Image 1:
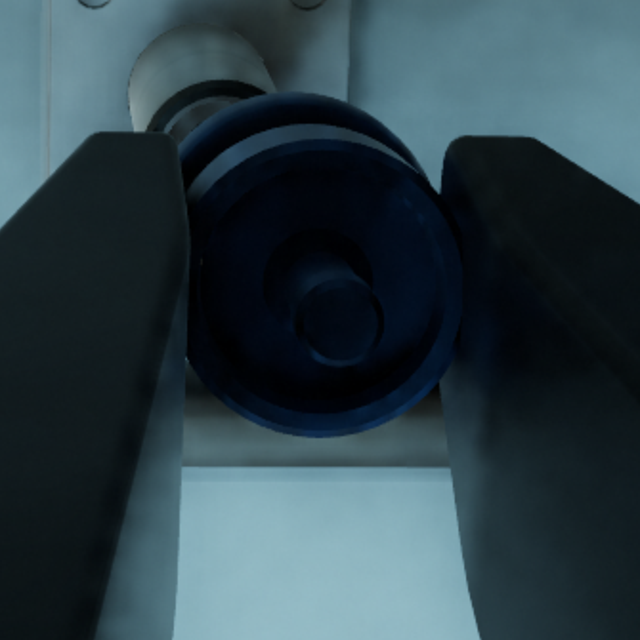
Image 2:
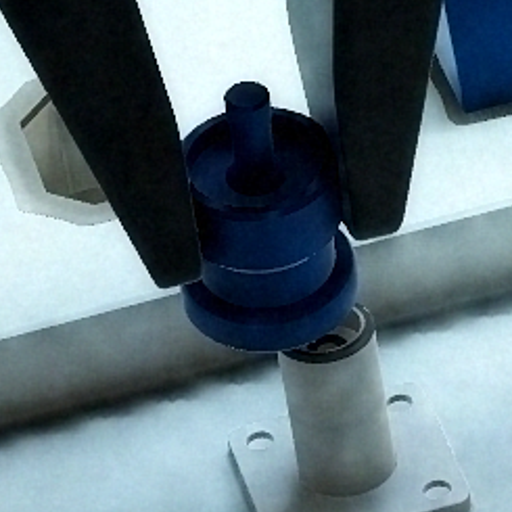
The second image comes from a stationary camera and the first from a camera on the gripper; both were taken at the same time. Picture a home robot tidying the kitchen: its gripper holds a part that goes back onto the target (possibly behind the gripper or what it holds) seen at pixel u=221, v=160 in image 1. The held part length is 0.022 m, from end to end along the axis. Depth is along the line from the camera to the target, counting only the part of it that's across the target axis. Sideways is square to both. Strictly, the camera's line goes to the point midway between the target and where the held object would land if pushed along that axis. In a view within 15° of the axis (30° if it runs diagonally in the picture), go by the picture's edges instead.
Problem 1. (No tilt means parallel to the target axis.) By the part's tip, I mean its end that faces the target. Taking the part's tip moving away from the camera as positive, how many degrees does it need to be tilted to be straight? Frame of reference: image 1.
-7°

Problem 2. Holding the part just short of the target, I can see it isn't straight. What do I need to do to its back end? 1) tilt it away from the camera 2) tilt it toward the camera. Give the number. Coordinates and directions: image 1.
1

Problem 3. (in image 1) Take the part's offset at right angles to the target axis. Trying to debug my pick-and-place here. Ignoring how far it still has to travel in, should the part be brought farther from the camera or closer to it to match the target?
Closer

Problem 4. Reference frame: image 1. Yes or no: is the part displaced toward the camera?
No

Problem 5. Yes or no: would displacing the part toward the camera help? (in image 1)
Yes

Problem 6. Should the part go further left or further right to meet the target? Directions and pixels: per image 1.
left

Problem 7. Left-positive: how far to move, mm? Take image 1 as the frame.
2 mm
